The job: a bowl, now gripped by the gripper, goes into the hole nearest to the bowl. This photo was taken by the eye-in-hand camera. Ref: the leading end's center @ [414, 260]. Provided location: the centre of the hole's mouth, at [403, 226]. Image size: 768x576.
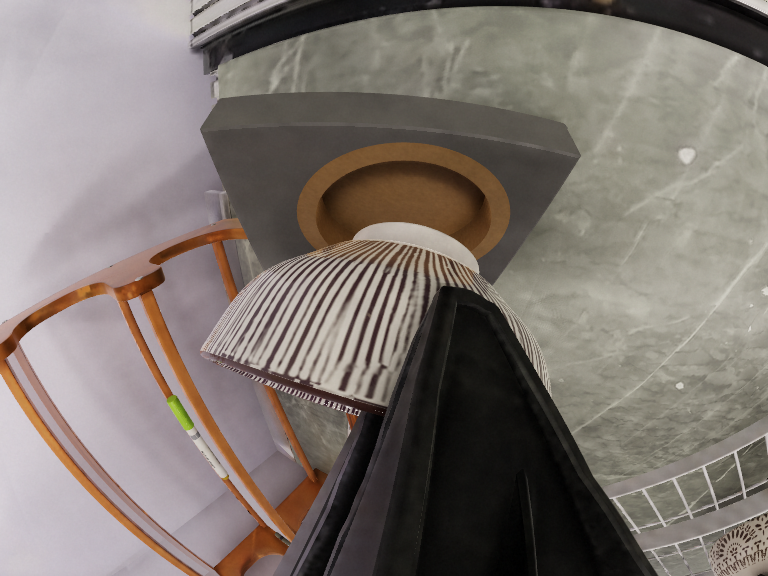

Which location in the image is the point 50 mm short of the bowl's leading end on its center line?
[378, 390]
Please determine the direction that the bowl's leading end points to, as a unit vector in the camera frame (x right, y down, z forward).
[0.27, -0.88, 0.39]
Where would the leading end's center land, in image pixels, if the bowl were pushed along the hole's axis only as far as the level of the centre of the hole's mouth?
[413, 216]
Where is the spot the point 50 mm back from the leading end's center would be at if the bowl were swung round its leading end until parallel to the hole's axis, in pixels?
[415, 394]
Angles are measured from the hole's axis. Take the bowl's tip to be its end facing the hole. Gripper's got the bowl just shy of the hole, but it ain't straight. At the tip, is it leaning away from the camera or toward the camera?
Toward
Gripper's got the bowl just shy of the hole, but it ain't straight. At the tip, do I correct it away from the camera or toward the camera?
Away
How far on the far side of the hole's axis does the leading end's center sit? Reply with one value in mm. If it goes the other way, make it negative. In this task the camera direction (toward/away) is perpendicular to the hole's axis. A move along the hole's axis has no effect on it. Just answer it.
-6.9
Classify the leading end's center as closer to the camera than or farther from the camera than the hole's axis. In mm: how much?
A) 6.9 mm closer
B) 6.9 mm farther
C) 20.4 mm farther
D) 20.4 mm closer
A
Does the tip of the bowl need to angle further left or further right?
Further left
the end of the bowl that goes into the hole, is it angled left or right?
right
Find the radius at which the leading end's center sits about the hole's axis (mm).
8.1 mm
